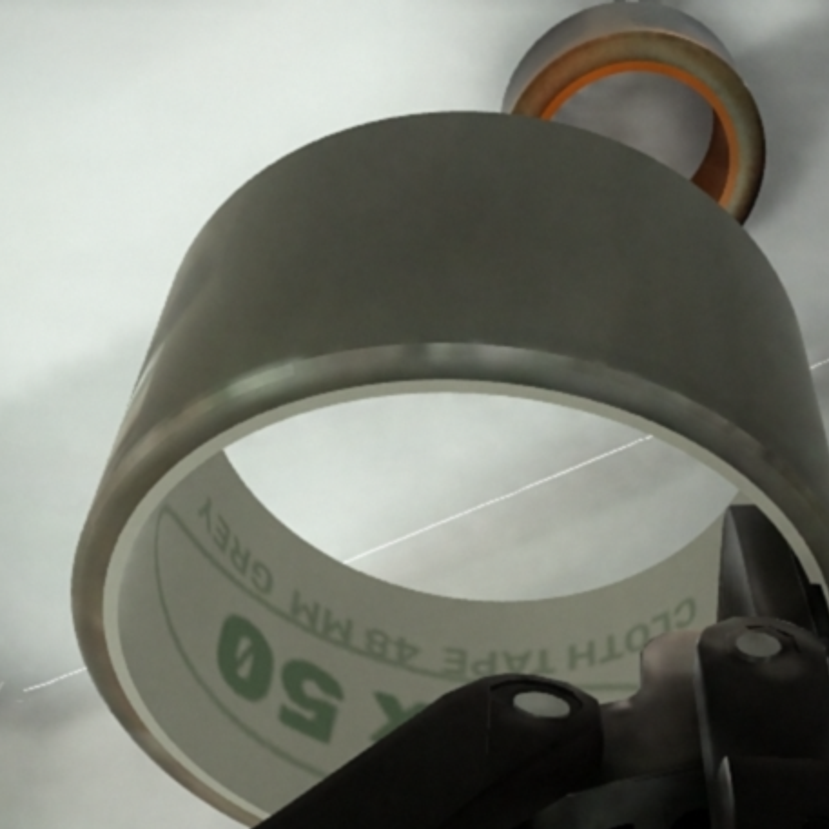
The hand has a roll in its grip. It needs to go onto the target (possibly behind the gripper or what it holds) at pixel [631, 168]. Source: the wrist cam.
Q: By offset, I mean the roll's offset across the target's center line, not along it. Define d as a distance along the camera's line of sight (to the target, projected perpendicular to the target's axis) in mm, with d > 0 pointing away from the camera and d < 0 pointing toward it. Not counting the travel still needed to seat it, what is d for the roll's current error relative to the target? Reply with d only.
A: 5

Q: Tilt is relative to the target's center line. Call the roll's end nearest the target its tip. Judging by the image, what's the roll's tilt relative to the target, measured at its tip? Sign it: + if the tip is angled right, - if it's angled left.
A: 2°

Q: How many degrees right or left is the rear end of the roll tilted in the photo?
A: 2° left.

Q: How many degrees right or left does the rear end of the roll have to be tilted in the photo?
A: 2° right.

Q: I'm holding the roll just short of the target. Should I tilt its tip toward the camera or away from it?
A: Away from the camera.

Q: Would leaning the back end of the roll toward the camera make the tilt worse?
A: No

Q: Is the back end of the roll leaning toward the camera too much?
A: No

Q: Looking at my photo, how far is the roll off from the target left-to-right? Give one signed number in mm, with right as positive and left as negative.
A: -25 mm

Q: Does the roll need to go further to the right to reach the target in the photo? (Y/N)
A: Y
